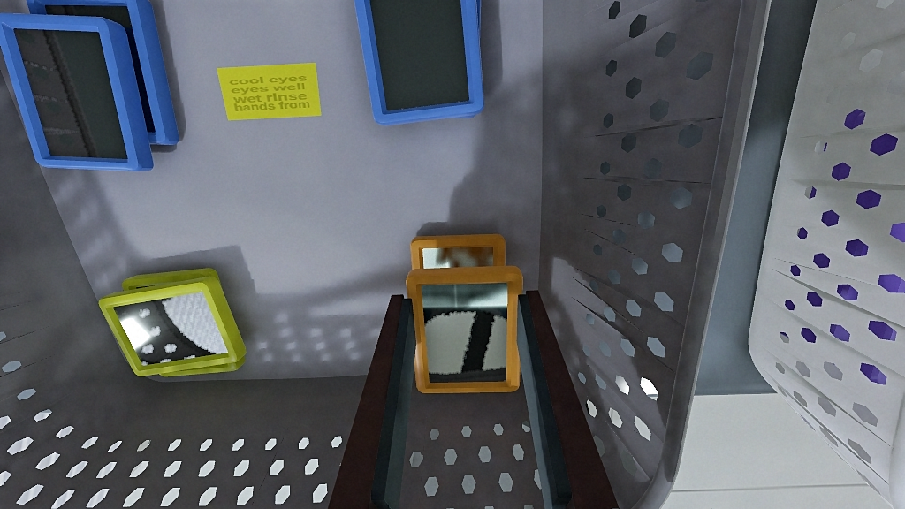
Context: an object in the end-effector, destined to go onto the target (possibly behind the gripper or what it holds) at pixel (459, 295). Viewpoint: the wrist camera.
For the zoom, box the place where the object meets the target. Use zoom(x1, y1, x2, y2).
zoom(370, 210, 600, 440)
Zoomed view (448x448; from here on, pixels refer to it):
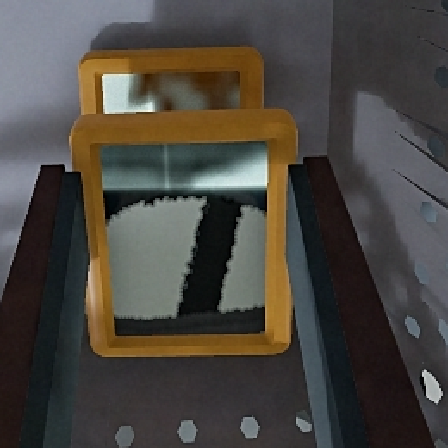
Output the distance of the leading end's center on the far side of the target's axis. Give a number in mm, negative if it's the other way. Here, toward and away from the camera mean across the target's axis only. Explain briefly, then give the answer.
Leading end at (186, 229), target at (173, 165)
Gap along the axis ≈ 20.8 mm
Pushed straight on, it lands at (183, 184)
Its miss has a component of 20.2 px further from the camera
Scale that way ≈ 3.94 px/mm
Offset = 20.2 / 3.94 = 5.1 mm
Final answer: 5.1
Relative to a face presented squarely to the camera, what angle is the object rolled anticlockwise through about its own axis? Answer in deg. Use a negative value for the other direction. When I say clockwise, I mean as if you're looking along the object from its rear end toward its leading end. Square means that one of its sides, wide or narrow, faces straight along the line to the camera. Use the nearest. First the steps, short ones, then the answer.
Across its leading end, its midline runs from (84, 231) to (289, 226)
Square to the camera, that would run from (84, 230) to (289, 227)
So it's rolled about 1° anticlockwise
Final answer: 1
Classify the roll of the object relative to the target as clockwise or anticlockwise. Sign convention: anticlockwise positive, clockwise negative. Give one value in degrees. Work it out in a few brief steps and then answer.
Across its leading end, its midline runs from (84, 231) to (289, 226)
Matched to the target, that would run from (84, 230) to (289, 227)
So it's rolled about 0°
Final answer: 0
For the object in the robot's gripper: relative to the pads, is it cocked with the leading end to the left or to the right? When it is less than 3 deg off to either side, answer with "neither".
neither
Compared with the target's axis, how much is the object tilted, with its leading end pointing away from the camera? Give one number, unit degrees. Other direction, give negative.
-4
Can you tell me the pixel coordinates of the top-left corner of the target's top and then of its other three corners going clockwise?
(76, 57), (264, 51), (262, 263), (91, 267)
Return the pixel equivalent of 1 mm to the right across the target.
4.3
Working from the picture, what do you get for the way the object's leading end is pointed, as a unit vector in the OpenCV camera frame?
[0.03, -0.34, 0.94]
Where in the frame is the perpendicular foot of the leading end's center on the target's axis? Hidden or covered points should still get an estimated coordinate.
(174, 206)
